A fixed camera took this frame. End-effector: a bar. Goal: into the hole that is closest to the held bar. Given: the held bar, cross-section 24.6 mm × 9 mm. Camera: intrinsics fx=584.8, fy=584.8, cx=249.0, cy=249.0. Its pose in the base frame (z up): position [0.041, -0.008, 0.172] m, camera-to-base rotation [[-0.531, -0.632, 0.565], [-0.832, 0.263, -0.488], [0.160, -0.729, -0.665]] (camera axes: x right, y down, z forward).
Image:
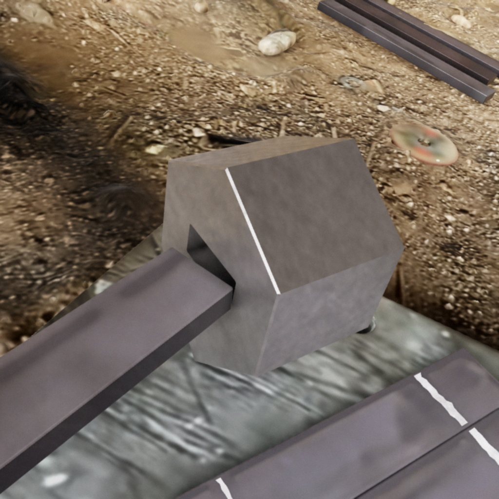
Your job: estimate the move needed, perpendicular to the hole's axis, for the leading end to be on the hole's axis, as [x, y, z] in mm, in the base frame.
[2.7, 0.0, 0.7]

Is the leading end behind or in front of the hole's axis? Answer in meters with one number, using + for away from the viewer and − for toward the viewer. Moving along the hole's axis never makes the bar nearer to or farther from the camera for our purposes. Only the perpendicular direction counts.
-0.001

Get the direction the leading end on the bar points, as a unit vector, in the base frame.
[0.30, -0.95, 0.04]

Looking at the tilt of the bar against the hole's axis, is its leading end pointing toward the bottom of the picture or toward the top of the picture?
Up

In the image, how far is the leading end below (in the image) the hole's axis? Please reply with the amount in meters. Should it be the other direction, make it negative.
0.003

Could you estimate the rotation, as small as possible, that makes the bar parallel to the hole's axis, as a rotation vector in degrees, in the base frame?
[2, 0, -18]

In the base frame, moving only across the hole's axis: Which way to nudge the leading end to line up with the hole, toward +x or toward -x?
+x

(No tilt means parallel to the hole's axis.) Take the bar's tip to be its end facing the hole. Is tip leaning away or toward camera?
away

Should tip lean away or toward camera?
toward

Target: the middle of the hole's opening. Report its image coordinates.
[209, 265]

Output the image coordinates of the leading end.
[201, 277]

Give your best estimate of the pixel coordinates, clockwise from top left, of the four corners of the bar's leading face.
[171, 245], [234, 287], [231, 309], [171, 267]

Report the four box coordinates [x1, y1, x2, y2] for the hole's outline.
[186, 222, 236, 309]

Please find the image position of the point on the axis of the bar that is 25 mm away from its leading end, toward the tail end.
[137, 323]

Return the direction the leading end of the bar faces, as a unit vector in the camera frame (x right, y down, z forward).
[0.64, -0.47, 0.61]

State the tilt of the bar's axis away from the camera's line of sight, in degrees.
58

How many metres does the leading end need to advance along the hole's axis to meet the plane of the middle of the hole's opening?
0.004 m

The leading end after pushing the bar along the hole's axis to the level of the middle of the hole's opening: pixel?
[213, 272]

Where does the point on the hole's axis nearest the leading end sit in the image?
[197, 269]
